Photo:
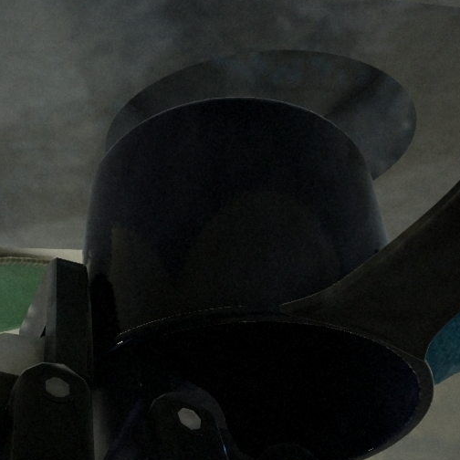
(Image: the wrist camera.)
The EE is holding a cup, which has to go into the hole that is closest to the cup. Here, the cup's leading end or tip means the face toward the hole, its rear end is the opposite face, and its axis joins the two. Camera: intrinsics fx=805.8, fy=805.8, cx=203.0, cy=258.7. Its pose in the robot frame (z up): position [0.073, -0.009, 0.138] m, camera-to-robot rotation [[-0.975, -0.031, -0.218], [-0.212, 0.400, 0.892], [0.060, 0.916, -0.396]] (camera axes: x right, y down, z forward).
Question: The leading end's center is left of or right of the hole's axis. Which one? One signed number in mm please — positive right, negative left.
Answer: -8.7
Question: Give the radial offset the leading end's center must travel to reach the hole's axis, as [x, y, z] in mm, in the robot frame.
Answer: [-7.2, -5.9, 0.0]
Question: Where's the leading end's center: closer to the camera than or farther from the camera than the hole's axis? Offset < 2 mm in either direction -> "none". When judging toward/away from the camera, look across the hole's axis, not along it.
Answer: Farther
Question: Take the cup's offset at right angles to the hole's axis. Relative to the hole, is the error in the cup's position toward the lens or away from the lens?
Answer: Away from the lens
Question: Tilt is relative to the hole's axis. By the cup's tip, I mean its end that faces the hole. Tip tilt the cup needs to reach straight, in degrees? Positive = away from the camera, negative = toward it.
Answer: -14°
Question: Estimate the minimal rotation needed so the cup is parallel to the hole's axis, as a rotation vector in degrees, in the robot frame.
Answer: [-13, -4, 0]
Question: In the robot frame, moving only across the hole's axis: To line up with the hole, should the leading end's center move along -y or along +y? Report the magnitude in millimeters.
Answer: 5.9 mm -y
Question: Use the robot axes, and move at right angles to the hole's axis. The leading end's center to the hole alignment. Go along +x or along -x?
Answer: -x
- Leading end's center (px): (229, 195)
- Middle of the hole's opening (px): (259, 147)
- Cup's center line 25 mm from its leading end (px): (235, 275)
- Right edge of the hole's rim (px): (415, 132)
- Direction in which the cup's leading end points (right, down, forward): [-0.03, -0.80, 0.60]
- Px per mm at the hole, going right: 3.9
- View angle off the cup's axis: 48 degrees
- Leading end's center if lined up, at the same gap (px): (263, 185)
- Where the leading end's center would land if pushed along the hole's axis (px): (226, 157)
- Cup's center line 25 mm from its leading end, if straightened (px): (237, 287)
